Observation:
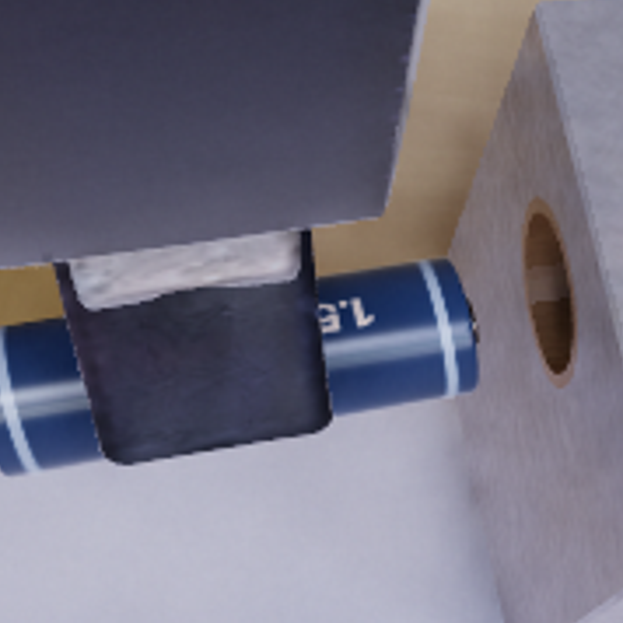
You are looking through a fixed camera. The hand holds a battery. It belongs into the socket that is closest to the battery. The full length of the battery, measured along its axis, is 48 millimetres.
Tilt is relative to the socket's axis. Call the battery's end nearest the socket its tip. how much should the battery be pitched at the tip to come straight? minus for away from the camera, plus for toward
-4°
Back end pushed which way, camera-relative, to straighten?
Toward the camera.
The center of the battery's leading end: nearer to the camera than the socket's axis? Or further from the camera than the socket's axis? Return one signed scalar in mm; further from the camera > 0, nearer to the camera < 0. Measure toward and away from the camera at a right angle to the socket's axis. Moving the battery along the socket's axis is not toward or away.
+0.6
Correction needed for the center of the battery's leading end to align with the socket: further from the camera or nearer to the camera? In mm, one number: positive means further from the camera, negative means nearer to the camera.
-0.6
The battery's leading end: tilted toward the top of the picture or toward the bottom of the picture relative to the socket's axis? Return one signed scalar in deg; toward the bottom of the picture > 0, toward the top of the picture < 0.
-2
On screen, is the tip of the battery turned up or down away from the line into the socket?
up
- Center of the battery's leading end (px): [473, 324]
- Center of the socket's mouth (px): [548, 294]
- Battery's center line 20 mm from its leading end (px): [281, 359]
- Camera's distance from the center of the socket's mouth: 15.6 cm
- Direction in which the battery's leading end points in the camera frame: [0.95, -0.18, 0.25]
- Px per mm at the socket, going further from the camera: 2.5
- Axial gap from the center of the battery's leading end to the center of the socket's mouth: 8.3 mm
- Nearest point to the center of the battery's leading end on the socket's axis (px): [472, 305]
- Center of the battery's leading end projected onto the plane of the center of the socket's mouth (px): [549, 313]
